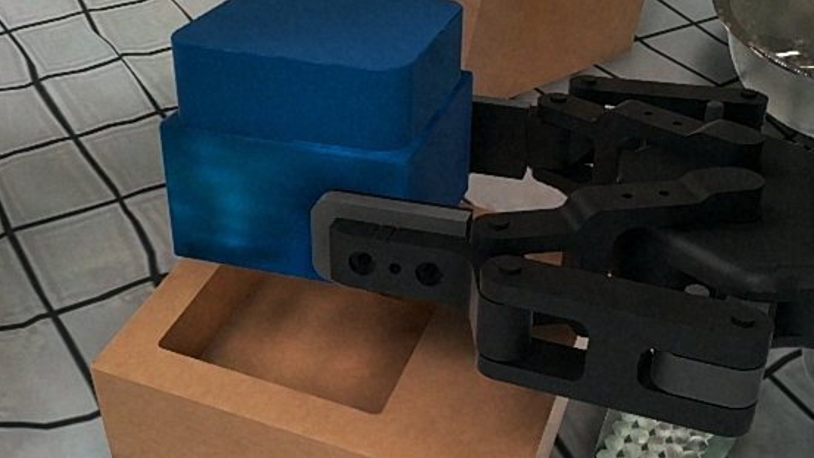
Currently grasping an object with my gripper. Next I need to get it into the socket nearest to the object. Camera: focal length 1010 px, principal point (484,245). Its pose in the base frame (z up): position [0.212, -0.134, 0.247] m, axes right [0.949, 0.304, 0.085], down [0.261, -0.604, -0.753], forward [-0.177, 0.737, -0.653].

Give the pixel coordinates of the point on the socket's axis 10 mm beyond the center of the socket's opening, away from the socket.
(316,275)
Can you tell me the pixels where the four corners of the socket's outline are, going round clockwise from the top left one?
(266,207), (460,261), (379,416), (155,346)
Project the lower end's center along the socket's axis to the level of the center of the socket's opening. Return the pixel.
(332,278)
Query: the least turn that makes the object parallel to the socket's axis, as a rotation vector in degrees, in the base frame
[10, 5, 0]
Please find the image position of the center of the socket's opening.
(317,301)
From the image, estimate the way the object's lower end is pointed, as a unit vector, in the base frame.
[0.09, -0.17, -0.98]
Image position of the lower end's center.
(331,219)
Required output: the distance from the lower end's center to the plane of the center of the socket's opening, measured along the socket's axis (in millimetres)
22.7 mm
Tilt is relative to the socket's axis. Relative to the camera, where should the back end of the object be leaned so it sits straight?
Toward the camera
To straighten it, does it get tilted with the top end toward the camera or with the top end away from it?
Top toward
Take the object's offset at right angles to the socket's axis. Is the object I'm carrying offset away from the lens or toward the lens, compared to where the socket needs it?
It's offset away from the lens.
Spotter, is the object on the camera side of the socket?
No
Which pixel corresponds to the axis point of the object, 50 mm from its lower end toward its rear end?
(326,46)
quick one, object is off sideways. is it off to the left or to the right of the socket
to the right
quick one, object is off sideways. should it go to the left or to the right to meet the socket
to the left
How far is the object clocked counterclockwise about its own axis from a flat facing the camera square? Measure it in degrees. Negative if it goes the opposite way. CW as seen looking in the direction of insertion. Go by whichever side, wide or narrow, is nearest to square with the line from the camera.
-22
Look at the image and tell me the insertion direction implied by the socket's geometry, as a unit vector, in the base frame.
[0.00, 0.00, -1.00]
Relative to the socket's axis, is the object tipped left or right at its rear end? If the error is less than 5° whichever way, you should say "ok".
ok
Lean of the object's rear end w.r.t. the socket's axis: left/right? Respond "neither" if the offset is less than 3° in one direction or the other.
neither
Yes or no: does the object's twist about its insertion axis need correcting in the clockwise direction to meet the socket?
Yes
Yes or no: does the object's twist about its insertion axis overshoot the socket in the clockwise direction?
No
